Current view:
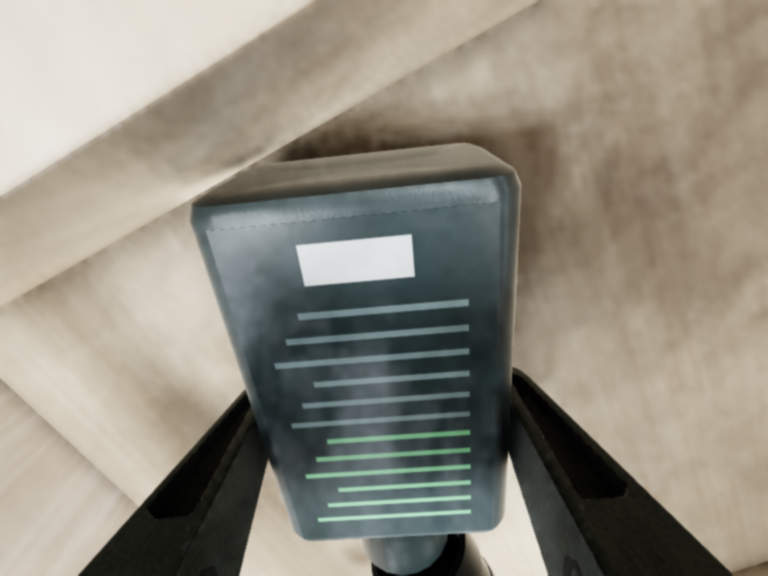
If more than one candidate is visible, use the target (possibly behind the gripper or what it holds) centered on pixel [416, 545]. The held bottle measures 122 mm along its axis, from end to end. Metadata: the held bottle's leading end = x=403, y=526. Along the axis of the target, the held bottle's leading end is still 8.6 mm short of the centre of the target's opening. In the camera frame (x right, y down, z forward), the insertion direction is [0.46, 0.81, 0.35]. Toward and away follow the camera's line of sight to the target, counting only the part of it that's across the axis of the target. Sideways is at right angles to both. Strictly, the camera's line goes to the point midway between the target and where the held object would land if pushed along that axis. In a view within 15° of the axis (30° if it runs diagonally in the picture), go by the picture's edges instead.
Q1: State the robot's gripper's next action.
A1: Swing the held bottle's rear end 17° left and 14° to the far side, pivoting on its leading end. Move the held bottle 2 mm to the near side. Then push it straight in.
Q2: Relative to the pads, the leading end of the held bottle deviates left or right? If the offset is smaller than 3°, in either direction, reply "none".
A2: none
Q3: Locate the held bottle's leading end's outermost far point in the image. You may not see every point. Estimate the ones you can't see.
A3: x=382, y=493
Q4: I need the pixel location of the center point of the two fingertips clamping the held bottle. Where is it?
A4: x=387, y=389
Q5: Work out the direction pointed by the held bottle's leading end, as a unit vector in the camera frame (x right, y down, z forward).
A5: [0.10, 0.89, 0.45]
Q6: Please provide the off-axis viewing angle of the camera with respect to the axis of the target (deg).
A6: 40
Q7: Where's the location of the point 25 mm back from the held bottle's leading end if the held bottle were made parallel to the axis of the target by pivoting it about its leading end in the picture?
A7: x=368, y=480
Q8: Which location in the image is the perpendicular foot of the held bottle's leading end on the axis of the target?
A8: x=405, y=530
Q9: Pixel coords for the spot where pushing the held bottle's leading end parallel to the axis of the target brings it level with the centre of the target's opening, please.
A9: x=414, y=541
